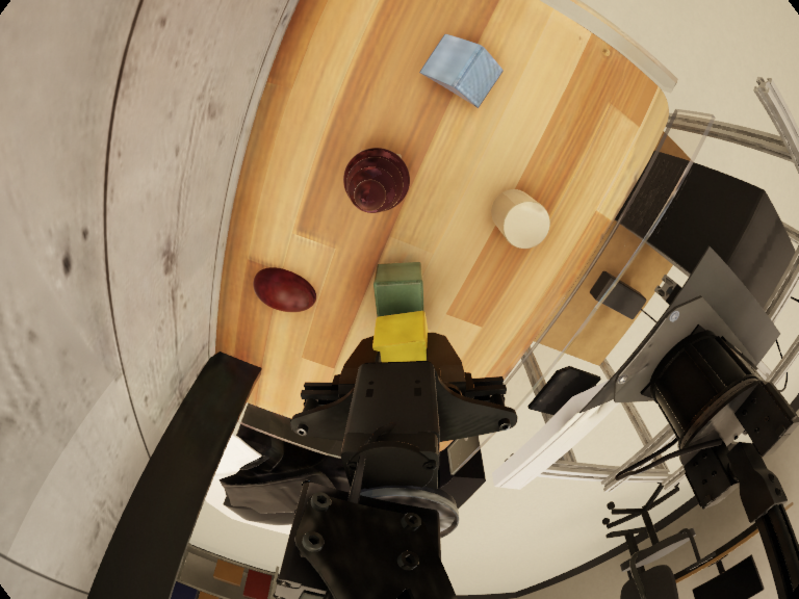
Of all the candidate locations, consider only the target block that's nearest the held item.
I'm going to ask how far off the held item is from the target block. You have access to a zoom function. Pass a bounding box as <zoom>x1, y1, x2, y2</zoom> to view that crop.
<zoom>300, 210, 470, 380</zoom>
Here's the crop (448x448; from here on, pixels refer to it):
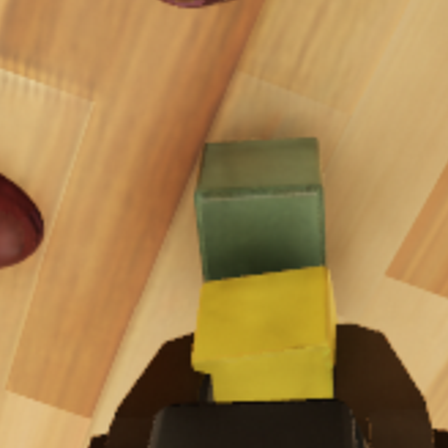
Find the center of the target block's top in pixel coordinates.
(266, 303)
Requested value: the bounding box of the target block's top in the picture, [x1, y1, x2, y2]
[192, 188, 330, 400]
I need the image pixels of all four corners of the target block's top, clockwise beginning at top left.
(192, 194), (324, 188), (330, 396), (217, 400)
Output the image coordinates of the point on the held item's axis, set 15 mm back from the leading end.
(274, 364)
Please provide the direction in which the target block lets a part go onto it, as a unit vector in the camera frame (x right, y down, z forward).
[0.02, -0.51, 0.86]
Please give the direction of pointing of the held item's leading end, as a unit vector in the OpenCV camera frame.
[0.02, -0.52, 0.85]
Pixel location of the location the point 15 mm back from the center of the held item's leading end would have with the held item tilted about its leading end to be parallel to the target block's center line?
(274, 363)
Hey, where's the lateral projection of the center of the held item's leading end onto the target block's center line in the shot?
(265, 323)
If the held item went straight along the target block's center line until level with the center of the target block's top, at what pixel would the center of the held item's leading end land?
(275, 302)
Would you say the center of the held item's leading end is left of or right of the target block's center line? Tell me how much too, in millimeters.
2.2 mm right
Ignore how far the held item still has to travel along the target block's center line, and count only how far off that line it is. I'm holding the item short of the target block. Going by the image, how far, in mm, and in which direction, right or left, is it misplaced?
2.2 mm, right
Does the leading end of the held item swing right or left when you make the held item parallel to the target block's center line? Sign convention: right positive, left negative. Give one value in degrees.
0
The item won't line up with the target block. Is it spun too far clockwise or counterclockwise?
It's spun 7° too far counterclockwise.
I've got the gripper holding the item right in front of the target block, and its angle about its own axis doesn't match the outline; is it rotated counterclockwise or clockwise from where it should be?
It's rotated 7° counterclockwise from where it should be.
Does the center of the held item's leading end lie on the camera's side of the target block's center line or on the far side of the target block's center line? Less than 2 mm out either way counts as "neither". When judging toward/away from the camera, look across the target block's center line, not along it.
neither
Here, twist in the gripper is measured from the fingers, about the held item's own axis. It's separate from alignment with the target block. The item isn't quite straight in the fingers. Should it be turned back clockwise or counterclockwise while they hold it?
It should be turned back clockwise, 7 degrees.
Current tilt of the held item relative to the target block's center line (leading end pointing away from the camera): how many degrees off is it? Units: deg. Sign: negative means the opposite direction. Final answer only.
-1
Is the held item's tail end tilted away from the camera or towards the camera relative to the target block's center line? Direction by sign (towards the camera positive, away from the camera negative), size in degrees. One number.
-1
